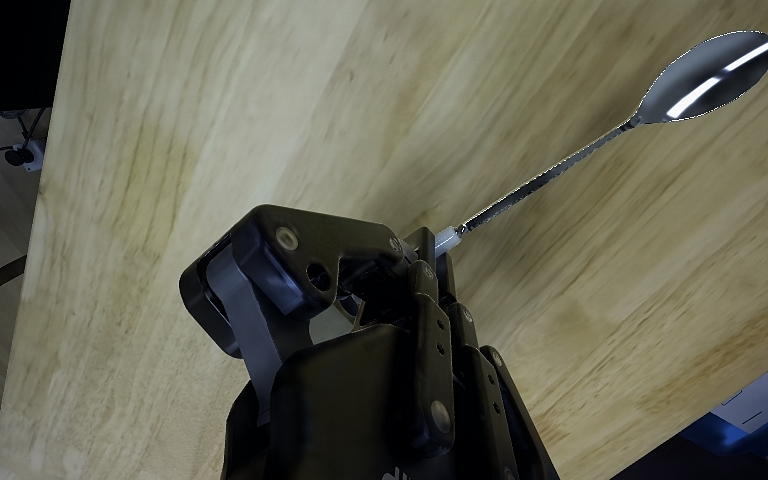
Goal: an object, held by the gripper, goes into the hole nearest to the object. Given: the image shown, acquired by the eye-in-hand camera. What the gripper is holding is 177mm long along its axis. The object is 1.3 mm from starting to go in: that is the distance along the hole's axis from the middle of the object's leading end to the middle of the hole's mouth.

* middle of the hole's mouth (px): x=348, y=303
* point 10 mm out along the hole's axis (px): x=363, y=292

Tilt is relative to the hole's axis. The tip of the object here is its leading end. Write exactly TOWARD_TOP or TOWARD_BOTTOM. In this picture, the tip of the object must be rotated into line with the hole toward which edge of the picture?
TOWARD_BOTTOM

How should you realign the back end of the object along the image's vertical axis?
Tilt it up
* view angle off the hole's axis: 61°
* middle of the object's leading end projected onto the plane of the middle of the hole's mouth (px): x=352, y=299
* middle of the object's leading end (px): x=354, y=298
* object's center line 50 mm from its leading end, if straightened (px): x=431, y=238

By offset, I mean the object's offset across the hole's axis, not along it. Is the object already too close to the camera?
No

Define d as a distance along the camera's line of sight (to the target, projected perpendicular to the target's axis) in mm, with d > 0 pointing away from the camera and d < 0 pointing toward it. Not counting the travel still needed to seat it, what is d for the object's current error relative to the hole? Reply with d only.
5.5
